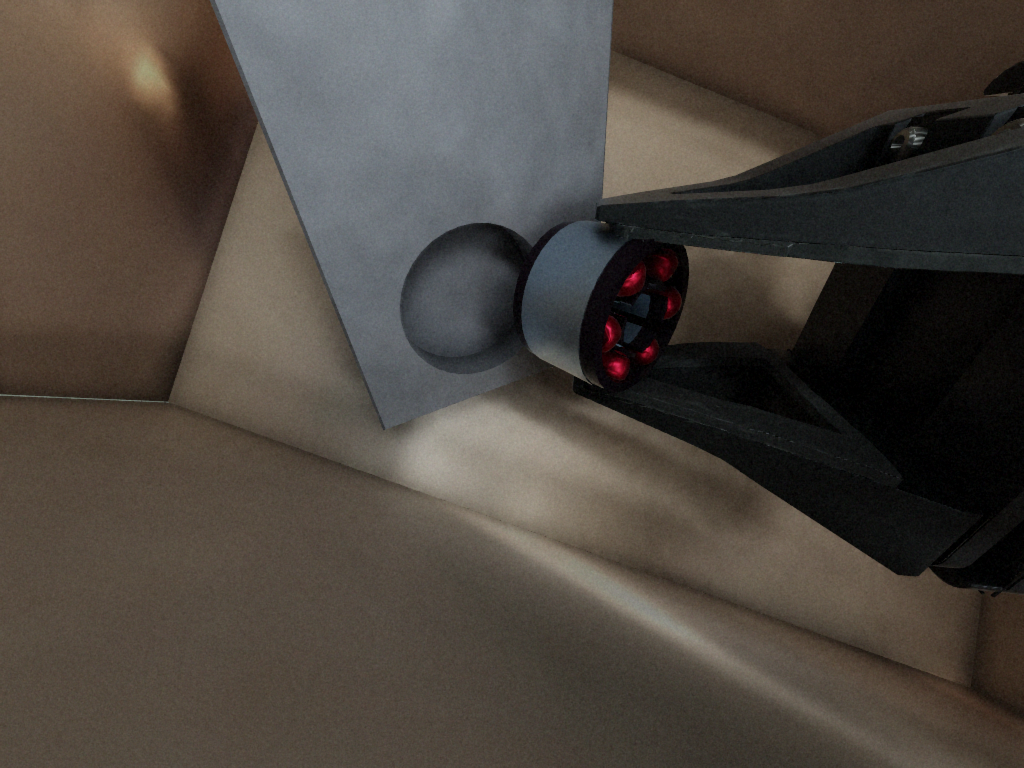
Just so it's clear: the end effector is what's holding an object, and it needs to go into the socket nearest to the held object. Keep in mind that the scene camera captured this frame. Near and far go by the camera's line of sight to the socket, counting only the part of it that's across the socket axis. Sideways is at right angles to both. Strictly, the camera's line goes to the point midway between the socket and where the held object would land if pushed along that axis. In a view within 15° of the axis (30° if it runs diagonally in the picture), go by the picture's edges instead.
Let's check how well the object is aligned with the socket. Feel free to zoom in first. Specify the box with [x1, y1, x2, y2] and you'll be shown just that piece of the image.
[390, 100, 810, 520]
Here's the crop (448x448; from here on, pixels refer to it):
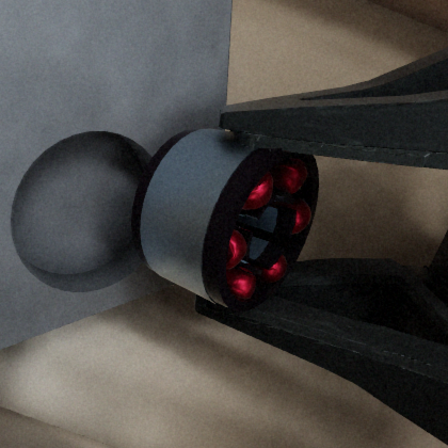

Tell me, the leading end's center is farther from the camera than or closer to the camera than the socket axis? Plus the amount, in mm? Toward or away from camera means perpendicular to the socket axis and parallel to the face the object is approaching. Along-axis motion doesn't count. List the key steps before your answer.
Leading end at (185, 206), socket at (95, 219)
Gap along the axis ≈ 7.2 mm
Pushed straight in, it lands at (169, 196)
Its miss has a component of 48.2 px farther from the camera
Scale that way ≈ 3.35 px/mm
Offset = 48.2 / 3.35 = 14.4 mm
Answer: 14.4 mm farther

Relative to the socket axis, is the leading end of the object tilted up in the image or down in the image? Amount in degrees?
11 degrees down

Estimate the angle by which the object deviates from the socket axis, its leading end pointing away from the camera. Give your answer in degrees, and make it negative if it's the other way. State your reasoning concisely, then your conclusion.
Leading end at (185, 206)
20 mm back along its center line: (255, 229)
If it were straight, that would be at (238, 237)
The difference has a component of 10.5 px farther from the camera
At about 3.17 px/mm, that's 10.5 / 3.17 = 3.3 mm
Its rear end leans asin(3.3 / 20) = 9° that way, so its leading end points closer to the camera
Answer: -9

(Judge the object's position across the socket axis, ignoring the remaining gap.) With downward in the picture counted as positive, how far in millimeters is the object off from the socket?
-15.2 mm

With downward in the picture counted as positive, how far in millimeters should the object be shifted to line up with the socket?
+15.2 mm
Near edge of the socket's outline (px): (24, 174)
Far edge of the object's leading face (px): (214, 234)
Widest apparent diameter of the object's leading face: 149 px
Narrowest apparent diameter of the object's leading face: 90 px
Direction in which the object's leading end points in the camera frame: [-0.66, -0.40, 0.64]
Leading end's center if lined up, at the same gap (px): (107, 231)
